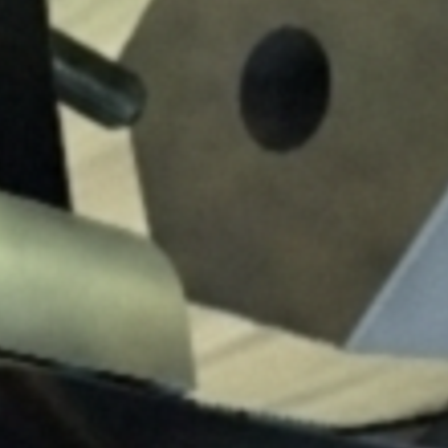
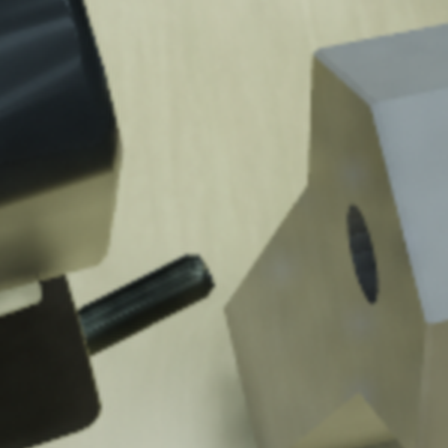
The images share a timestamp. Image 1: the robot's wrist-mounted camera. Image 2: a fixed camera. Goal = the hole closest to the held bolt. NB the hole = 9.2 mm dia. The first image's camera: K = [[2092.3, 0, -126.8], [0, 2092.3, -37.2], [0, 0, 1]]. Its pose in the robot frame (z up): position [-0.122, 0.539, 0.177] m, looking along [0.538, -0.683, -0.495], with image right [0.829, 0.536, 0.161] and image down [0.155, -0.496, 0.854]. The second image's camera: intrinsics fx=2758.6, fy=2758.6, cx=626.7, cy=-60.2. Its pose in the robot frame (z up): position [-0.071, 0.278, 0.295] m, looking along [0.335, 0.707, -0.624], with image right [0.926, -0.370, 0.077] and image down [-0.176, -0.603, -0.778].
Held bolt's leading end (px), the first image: (133, 107)
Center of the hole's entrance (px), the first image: (283, 89)
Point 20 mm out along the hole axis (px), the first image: (68, 52)
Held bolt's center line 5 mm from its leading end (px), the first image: (74, 75)
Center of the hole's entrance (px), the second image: (362, 254)
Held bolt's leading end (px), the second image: (207, 270)
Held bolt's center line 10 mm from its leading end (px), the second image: (104, 322)
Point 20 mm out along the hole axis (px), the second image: (145, 302)
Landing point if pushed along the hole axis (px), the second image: (365, 235)
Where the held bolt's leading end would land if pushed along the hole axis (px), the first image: (288, 131)
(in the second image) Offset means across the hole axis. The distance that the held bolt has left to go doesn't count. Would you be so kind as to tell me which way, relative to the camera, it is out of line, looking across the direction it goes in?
Toward the camera
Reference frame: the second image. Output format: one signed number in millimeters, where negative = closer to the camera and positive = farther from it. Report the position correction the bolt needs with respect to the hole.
2.7
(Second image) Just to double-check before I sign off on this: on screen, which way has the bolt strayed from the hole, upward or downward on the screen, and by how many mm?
Upward, 1.6 mm
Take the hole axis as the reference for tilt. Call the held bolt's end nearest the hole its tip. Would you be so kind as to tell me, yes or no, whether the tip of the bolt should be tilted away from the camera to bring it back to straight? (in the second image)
Yes
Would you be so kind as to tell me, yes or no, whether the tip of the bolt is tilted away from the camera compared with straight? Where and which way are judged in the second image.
No
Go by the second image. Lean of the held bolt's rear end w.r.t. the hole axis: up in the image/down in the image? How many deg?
Down, 15 deg
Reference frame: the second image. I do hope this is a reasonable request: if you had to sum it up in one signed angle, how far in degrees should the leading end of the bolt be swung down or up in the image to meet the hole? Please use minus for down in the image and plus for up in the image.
-15°
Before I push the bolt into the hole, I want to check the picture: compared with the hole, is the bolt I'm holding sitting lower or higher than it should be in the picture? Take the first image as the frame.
lower
